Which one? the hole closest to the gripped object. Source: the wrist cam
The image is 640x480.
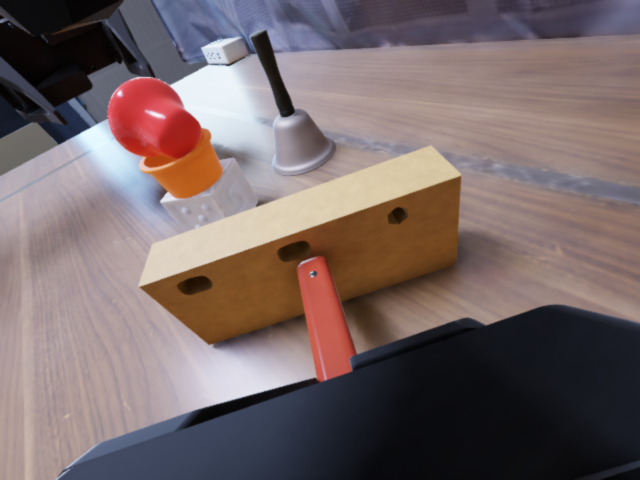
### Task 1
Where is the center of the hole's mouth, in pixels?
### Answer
[294, 251]

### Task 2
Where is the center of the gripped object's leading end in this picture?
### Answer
[311, 262]

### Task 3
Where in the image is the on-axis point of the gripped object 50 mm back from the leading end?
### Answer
[332, 343]

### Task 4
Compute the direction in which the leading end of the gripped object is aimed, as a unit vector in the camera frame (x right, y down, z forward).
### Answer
[-0.19, -0.61, 0.77]

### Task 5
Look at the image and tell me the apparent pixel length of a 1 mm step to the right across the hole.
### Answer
1.9

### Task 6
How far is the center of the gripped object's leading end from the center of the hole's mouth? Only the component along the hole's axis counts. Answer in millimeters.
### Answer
3 mm

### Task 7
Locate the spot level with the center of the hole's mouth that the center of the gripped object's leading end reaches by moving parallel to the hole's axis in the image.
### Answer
[311, 259]

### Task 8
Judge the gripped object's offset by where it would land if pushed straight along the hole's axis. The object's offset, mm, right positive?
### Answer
8 mm

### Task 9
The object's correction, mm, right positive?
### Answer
-8 mm

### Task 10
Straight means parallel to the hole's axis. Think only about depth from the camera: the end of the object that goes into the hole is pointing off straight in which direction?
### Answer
Away from the camera

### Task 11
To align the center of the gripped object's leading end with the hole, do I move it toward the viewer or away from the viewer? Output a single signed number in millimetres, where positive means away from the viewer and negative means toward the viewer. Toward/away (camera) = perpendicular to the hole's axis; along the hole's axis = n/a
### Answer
-8
